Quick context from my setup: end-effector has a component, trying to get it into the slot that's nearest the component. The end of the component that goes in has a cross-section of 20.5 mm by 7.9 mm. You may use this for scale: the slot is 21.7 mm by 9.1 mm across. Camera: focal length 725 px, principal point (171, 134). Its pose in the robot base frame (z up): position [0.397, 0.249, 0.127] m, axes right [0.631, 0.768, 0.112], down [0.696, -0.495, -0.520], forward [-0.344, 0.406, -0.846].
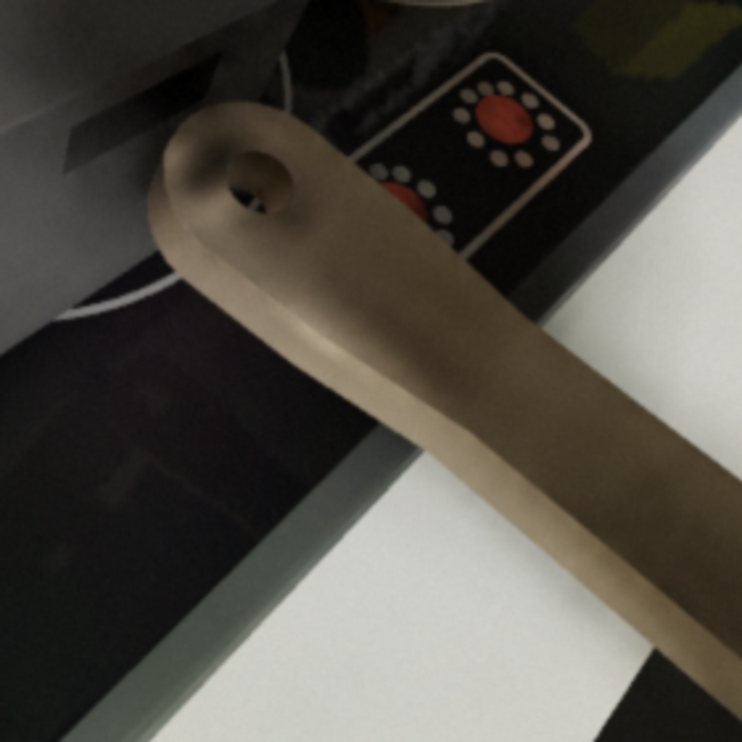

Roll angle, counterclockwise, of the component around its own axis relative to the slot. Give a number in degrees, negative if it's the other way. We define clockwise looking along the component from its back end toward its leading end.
1

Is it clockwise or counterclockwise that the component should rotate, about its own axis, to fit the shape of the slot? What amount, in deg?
Clockwise, 1 degree

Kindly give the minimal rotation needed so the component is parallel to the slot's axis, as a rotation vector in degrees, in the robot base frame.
[0, -4, -11]

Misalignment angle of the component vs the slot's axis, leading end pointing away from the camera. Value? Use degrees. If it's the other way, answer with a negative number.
-8

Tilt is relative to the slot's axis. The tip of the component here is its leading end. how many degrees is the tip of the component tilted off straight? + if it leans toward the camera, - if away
+8°

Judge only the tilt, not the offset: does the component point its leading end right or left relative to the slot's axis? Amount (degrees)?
Left, 8 degrees

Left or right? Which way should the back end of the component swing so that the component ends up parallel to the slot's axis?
Left

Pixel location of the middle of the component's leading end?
(175, 140)

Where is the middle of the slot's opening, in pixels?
(145, 111)

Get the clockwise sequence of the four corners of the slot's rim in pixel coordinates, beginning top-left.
(71, 127), (224, 50), (204, 98), (62, 176)

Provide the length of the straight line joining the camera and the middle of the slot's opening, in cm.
8.2 cm

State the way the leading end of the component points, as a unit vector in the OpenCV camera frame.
[-0.76, -0.62, 0.20]

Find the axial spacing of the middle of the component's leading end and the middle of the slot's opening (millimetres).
5.1 mm

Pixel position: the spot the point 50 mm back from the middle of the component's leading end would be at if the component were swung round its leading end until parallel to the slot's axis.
(542, 545)

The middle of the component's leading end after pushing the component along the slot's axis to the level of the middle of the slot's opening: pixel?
(147, 108)
